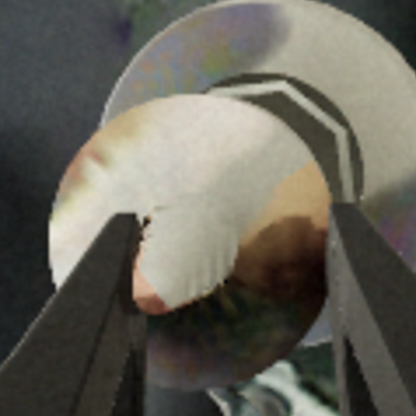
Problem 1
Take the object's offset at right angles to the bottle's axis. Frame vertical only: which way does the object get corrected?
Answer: Toward the top

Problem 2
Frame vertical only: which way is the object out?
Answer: Toward the bottom

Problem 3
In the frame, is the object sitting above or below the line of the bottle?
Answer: Below

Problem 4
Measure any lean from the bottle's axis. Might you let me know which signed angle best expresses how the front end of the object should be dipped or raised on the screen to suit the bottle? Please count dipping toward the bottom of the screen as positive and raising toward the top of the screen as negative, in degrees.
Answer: +1.7°

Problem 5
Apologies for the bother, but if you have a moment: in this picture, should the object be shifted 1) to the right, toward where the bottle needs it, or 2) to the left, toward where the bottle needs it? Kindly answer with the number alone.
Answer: 1

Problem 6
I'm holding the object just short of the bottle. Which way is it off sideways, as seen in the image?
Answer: Left.

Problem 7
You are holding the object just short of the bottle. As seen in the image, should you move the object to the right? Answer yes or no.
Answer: Yes
